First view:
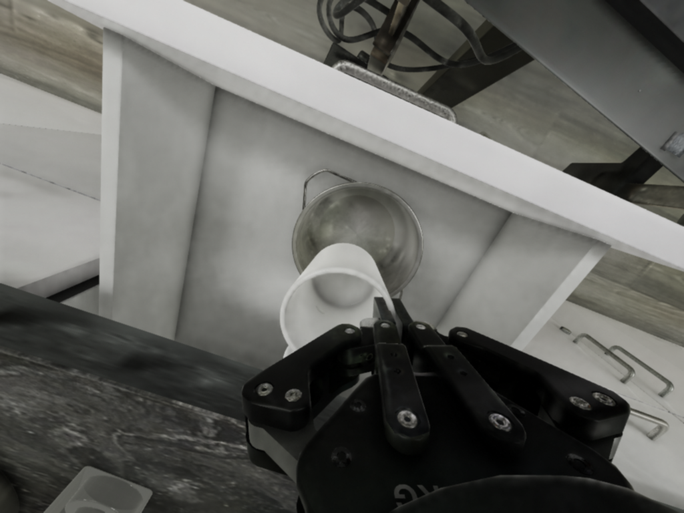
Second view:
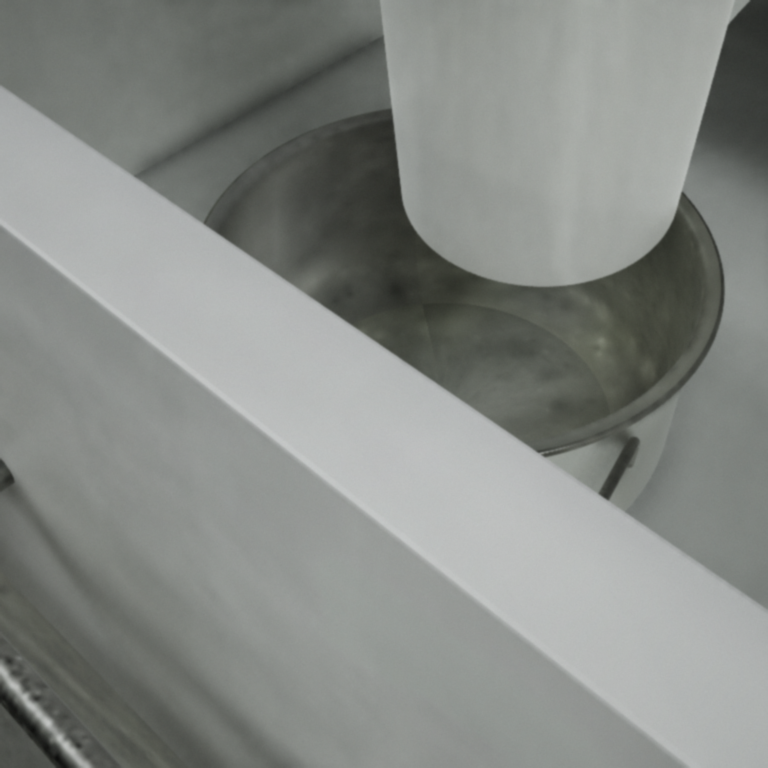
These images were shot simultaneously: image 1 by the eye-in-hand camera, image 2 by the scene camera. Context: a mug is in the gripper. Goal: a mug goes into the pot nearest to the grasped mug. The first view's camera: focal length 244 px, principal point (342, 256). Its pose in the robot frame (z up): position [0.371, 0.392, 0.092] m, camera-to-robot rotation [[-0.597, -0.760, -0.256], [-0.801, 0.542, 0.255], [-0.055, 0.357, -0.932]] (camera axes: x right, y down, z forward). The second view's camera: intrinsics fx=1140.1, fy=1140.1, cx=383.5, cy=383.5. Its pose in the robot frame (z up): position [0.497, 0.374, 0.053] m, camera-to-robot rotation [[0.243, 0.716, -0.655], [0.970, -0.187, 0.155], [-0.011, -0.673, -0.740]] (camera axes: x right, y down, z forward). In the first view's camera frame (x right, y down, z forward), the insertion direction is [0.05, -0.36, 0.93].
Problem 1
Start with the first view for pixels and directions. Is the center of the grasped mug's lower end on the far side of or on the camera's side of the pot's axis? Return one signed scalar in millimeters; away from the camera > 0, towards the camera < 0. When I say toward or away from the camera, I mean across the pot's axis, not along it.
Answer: 24.8
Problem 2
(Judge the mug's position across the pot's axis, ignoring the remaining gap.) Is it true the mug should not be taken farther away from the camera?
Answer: Yes
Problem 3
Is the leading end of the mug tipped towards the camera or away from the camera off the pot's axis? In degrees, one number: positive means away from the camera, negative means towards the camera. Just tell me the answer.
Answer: 5
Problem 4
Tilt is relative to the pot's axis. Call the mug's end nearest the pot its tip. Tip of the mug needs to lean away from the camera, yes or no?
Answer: No
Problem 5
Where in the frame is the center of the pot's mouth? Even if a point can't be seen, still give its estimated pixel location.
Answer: (356, 250)
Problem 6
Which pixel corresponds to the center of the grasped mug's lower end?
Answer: (343, 276)
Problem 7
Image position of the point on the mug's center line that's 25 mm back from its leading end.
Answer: (342, 286)
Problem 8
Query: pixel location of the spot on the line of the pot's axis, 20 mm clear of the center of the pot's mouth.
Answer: (356, 258)
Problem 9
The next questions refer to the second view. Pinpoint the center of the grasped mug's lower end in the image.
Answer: (538, 186)
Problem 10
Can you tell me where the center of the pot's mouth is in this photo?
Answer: (455, 254)
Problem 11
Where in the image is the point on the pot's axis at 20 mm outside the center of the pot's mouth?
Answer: (458, 183)
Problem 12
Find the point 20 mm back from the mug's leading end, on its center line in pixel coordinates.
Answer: (543, 119)
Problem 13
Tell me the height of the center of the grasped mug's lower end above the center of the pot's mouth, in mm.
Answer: 5.1
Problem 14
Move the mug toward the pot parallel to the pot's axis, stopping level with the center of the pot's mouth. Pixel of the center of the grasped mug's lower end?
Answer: (536, 203)
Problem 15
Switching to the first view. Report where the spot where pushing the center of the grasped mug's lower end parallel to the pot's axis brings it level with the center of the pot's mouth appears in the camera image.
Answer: (343, 274)
